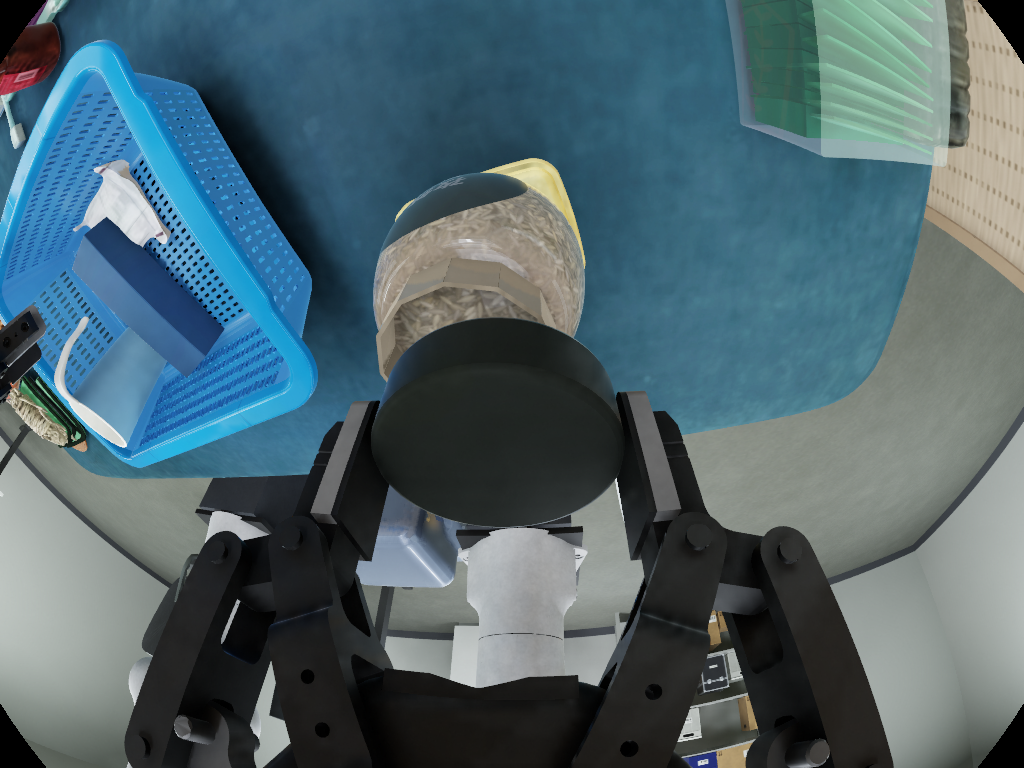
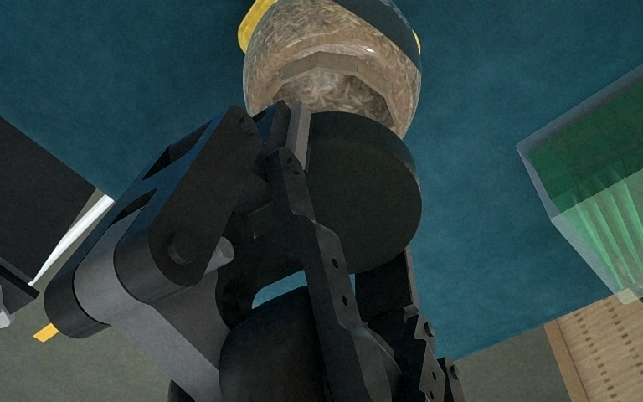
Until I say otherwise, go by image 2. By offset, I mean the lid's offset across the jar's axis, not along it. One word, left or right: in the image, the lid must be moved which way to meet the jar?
left

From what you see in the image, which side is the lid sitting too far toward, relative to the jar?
The right

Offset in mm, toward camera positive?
-11.0 mm
